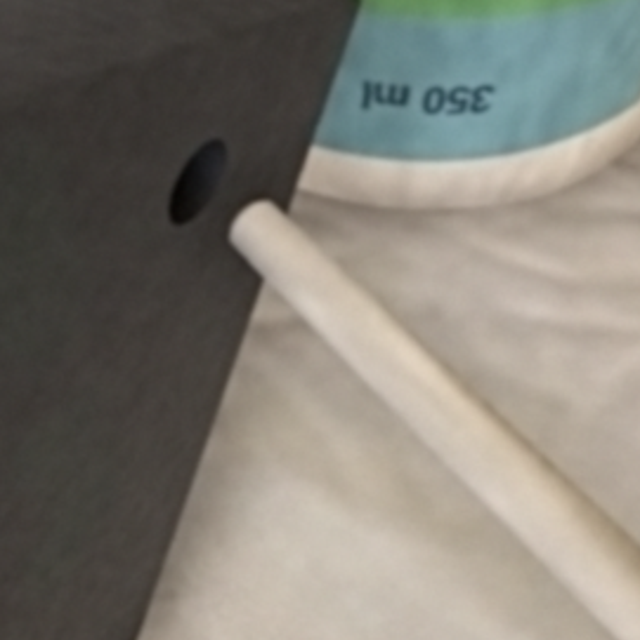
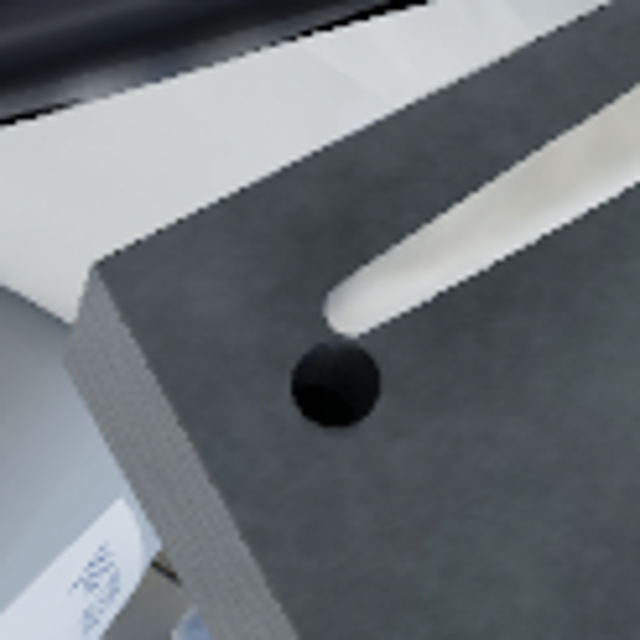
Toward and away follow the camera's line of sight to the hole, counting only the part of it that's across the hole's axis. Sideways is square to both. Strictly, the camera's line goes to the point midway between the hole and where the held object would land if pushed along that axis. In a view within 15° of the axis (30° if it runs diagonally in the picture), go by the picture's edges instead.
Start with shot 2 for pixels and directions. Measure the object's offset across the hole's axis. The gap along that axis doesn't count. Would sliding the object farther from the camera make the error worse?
Yes
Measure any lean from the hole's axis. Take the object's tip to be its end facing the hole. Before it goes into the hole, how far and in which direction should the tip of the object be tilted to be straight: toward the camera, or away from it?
6° away from the camera
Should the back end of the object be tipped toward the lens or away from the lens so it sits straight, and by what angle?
Toward the lens, 6°
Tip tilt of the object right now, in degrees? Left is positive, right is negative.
+13°
